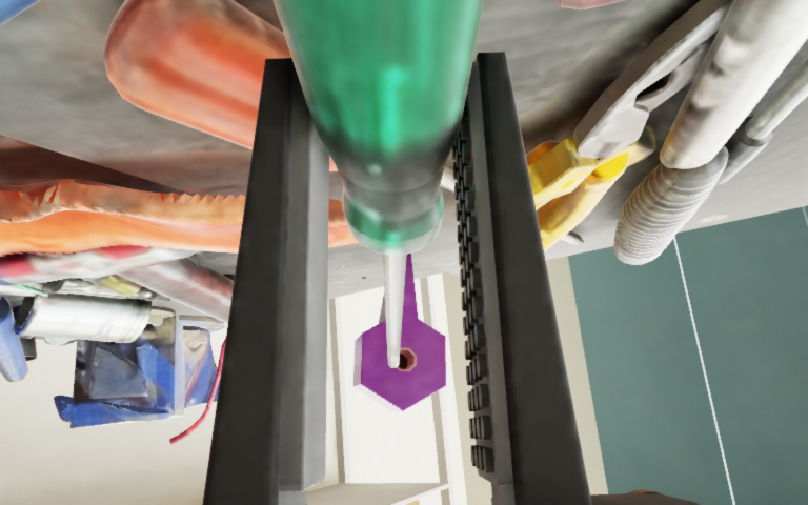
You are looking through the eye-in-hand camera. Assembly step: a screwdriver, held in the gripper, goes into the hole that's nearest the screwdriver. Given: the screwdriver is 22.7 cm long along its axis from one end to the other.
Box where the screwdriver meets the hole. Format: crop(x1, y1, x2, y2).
crop(330, 290, 440, 400)
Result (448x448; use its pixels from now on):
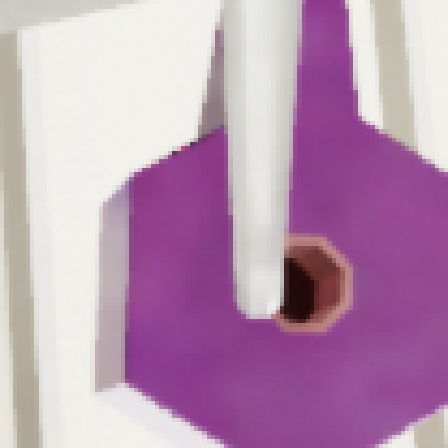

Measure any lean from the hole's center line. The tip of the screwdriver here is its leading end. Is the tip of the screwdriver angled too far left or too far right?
Too far right

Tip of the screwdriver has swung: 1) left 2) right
2

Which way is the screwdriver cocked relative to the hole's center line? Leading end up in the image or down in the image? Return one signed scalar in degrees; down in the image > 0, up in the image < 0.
9.2

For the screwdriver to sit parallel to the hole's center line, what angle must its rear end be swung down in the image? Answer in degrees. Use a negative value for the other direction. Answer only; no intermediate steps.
9.2

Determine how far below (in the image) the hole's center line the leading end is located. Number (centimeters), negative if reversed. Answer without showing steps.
0.3

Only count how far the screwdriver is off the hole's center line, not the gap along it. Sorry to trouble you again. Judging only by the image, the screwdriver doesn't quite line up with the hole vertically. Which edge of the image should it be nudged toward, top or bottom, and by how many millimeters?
Top, 3 mm
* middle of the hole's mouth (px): [303, 282]
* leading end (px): [259, 299]
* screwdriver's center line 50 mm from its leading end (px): [248, 161]
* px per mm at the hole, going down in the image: 8.8
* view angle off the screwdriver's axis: 13.9°
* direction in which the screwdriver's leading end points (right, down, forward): [0.00, 0.43, 0.90]
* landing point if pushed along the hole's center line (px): [240, 308]
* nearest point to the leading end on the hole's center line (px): [325, 273]
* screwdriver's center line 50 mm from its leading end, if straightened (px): [359, 252]
